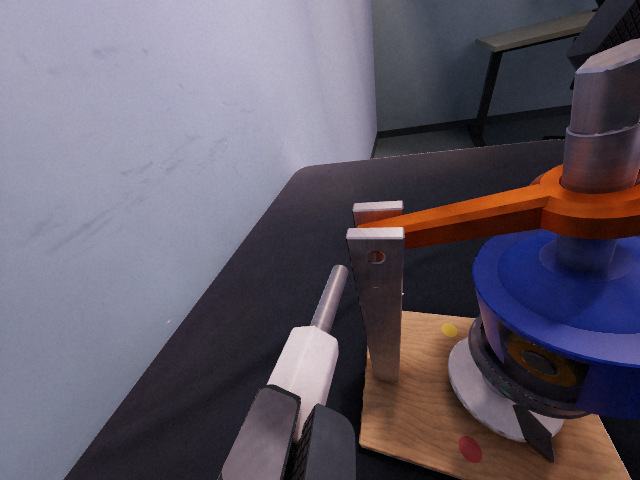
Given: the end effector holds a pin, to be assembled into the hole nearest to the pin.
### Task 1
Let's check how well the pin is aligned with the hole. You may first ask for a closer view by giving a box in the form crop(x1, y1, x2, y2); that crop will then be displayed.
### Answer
crop(290, 210, 430, 350)
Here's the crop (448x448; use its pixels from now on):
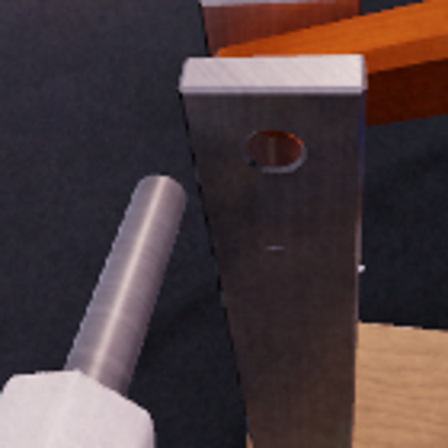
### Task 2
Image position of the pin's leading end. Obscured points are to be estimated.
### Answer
(163, 189)
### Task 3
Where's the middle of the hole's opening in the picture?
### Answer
(273, 151)
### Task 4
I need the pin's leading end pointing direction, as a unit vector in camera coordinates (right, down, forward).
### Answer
[0.32, -0.58, 0.75]
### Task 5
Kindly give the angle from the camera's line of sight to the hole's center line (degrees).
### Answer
48
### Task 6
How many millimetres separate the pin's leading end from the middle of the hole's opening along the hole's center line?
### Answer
6.7 mm
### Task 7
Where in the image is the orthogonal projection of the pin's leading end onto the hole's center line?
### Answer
(268, 196)
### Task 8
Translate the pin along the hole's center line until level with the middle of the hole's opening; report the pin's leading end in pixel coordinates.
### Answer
(173, 146)
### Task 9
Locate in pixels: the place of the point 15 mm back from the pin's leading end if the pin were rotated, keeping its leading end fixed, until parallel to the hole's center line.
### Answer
(136, 304)
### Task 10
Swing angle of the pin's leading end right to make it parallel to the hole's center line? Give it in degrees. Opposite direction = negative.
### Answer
-4
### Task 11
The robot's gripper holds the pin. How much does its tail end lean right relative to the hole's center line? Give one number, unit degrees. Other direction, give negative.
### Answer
-4
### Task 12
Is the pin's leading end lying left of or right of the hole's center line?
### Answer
Left
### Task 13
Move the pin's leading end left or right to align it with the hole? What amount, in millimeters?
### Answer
11.7 mm right
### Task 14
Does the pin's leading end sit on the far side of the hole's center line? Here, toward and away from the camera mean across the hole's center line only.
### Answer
Yes
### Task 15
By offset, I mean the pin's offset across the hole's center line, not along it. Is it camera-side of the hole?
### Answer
No.
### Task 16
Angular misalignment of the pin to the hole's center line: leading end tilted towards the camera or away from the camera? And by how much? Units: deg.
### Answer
7 degrees away
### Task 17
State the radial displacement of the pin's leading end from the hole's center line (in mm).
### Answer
11.9
